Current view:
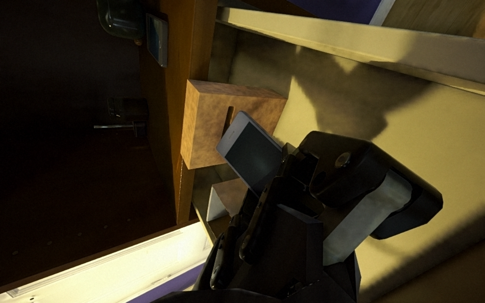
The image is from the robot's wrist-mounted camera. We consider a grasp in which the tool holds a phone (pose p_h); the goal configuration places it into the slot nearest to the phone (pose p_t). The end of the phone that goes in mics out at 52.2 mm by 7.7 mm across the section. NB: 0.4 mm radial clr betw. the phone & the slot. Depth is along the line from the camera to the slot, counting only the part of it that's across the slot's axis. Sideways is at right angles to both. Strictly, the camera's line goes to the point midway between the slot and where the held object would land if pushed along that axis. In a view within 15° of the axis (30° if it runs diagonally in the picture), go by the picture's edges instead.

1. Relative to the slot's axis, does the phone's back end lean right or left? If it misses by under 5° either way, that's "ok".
ok
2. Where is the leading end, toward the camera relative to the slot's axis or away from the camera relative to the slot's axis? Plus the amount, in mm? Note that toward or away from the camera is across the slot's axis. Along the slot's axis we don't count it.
9.0 mm toward
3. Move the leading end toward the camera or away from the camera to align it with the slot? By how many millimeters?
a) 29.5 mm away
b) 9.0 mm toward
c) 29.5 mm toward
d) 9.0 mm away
d
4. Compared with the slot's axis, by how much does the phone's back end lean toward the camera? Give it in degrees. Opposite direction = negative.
-18
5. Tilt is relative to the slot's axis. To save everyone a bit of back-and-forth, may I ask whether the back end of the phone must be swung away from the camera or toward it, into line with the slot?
Toward
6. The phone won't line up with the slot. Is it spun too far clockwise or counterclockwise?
It's spun 17° too far clockwise.
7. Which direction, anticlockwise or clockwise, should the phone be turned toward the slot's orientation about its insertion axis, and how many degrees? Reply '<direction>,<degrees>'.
anticlockwise,17
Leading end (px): [228, 129]
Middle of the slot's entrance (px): [226, 127]
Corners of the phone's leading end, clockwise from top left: [239, 109], [243, 110], [219, 147], [214, 147]
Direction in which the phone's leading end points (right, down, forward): [-0.64, -0.68, 0.35]
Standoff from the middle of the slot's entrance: 13.8 mm
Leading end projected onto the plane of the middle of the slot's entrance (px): [222, 123]
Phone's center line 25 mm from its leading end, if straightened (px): [240, 143]
